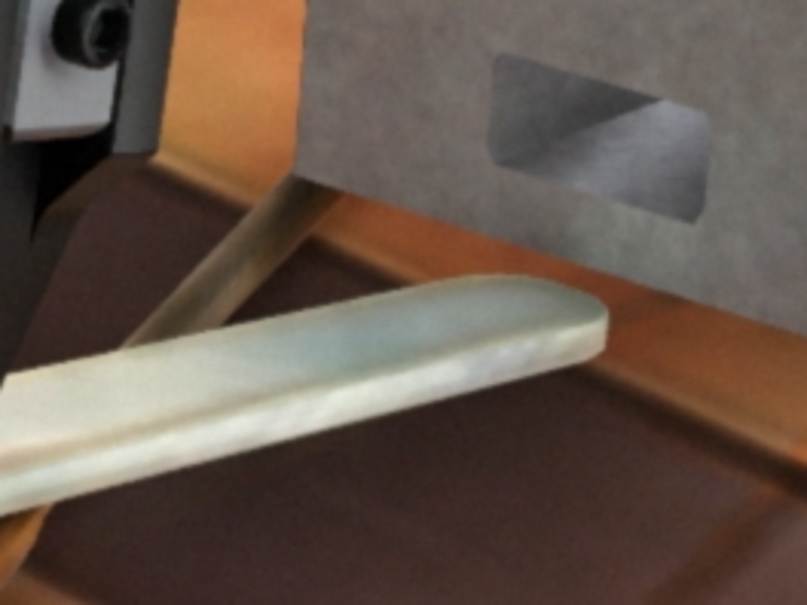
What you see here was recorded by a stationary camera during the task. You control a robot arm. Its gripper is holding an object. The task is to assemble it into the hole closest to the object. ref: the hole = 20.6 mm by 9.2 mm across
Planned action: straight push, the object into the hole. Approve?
No. Swing the object's rear end 6° down in the image and 2° closer to the camera, pivoting on its leading end. Move the object 11.4 mm up in the image and 7.8 mm closer to the camera. Then guide it straight in.
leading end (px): (573, 306)
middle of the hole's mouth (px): (597, 137)
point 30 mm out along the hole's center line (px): (365, 225)
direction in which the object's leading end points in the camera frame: [0.62, -0.13, 0.77]
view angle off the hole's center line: 38°
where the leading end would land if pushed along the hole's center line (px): (578, 304)
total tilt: 6°
